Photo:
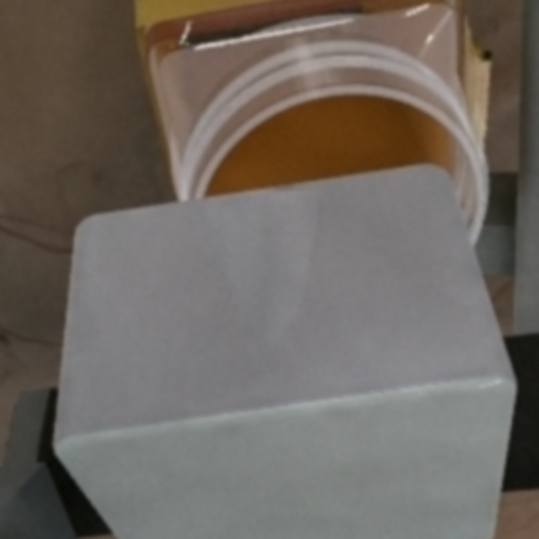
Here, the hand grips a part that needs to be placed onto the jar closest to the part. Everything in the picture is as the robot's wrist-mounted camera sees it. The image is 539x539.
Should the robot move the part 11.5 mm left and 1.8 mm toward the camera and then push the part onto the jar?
Not yet. That move goes the wrong way. Swing the part's back end 5° right and 16° toward the camera, pivoting on its leading end. Shift the part 11.5 mm right and 1.8 mm toward the camera. Then guide it straight on.
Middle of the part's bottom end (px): (281, 297)
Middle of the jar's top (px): (339, 225)
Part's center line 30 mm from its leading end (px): (300, 474)
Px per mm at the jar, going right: 6.3
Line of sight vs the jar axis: 36°
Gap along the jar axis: 12.1 mm
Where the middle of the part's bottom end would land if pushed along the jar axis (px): (272, 251)
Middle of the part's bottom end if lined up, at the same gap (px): (352, 271)
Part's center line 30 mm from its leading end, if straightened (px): (308, 438)
